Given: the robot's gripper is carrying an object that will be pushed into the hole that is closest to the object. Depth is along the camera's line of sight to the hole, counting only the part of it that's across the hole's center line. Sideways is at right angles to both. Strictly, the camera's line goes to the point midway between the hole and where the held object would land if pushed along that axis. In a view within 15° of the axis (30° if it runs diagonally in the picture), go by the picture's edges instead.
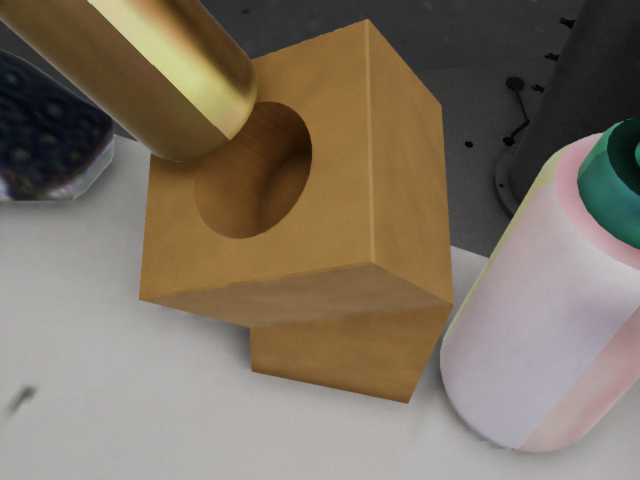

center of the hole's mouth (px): (250, 168)
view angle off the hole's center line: 43°
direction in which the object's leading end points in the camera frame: [0.43, 0.42, 0.80]
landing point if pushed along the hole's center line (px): (217, 116)
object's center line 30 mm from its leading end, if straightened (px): (108, 46)

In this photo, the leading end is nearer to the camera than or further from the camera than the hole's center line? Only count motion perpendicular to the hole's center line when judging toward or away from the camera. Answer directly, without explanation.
further

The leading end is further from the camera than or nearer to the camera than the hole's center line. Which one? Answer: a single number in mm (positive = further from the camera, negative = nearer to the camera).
18.8

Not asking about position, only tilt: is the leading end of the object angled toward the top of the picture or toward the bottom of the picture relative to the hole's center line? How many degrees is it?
down, 10°

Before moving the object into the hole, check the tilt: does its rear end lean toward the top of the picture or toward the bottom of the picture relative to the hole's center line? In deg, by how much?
up, 10°
